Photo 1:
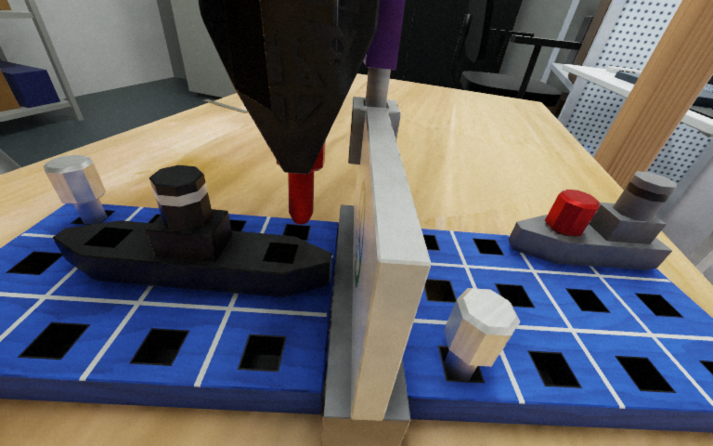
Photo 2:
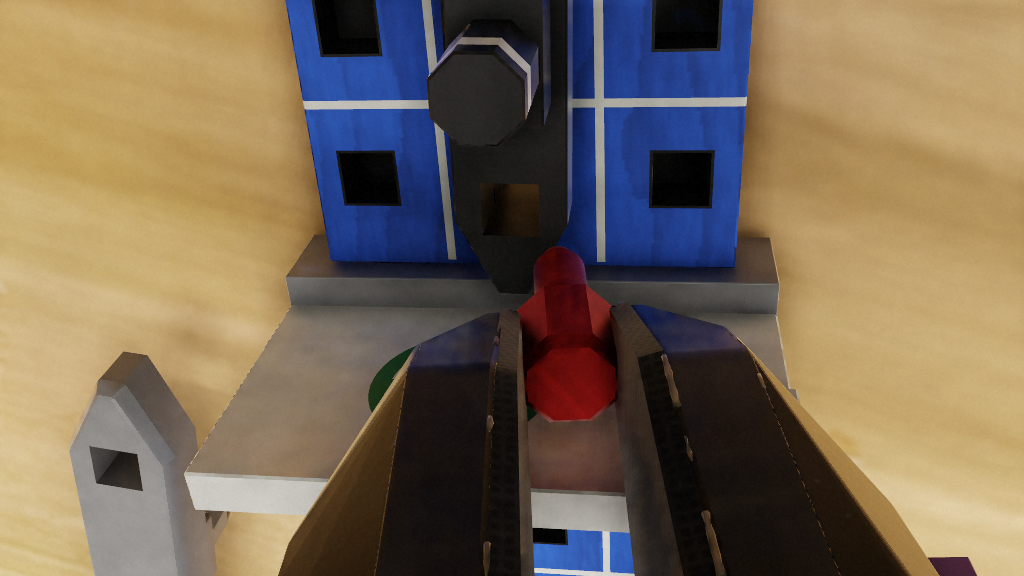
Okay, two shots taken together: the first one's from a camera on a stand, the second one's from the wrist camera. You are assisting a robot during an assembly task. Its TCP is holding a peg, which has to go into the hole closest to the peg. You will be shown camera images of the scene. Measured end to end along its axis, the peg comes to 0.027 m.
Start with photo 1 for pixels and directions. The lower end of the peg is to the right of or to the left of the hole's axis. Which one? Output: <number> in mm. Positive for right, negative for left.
5.4

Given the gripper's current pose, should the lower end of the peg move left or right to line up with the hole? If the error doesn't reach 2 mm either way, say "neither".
left

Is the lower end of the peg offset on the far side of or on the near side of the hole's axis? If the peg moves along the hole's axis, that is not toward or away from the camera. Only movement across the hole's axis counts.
far side

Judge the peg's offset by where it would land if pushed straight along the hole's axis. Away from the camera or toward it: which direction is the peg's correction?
Toward the camera.

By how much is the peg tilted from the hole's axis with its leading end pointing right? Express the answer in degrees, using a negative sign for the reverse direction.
-1

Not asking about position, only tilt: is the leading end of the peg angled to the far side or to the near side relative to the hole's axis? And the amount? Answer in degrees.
near side, 8 degrees

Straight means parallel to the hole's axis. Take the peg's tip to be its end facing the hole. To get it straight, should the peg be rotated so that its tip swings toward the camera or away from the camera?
Away from the camera

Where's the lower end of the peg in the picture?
[301, 221]

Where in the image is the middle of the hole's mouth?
[281, 252]

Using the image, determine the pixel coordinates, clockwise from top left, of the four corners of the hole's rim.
[270, 241], [298, 244], [292, 264], [262, 261]

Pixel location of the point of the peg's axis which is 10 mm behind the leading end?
[301, 186]

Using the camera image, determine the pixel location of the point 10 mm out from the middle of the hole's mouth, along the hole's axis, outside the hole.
[279, 221]

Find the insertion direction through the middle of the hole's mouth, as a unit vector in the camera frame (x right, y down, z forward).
[-0.09, 0.81, 0.57]

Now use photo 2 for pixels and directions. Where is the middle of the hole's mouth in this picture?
[510, 210]

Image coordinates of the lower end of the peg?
[557, 259]

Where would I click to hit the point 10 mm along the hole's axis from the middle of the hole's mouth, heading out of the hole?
[498, 246]

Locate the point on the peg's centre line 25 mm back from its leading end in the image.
[570, 373]

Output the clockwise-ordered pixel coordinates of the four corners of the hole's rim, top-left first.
[479, 182], [538, 184], [539, 237], [482, 235]

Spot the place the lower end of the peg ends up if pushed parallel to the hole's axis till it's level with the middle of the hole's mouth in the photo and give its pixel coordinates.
[561, 239]

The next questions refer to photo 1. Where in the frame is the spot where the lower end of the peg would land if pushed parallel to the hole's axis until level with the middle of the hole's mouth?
[301, 238]
